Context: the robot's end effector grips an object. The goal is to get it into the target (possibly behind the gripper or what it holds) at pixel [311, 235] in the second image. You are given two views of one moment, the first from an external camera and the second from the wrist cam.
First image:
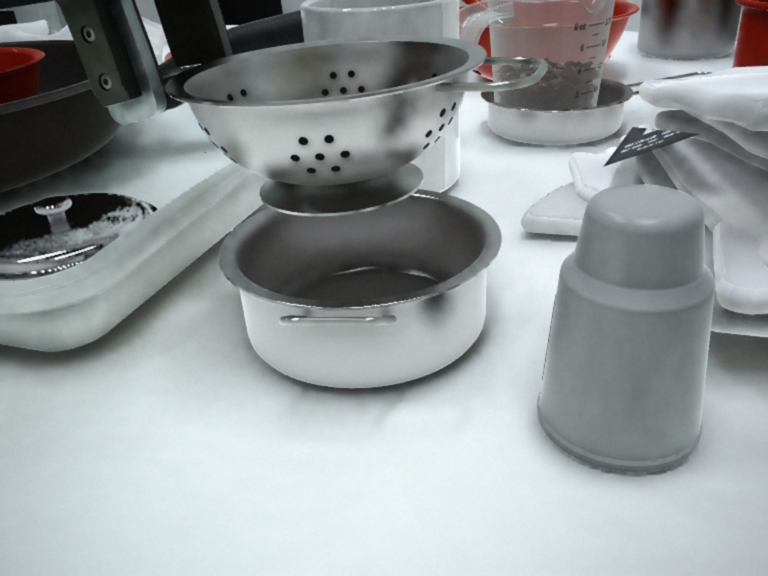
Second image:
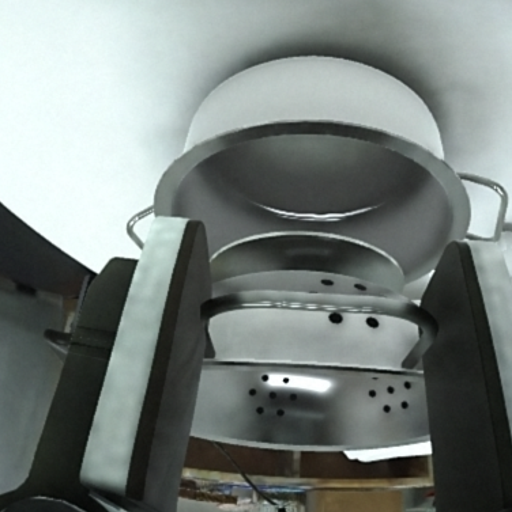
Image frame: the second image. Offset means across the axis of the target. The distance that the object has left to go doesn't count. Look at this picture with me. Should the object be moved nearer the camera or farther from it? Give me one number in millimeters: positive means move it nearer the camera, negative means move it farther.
-5 mm
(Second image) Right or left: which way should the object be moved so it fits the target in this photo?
right
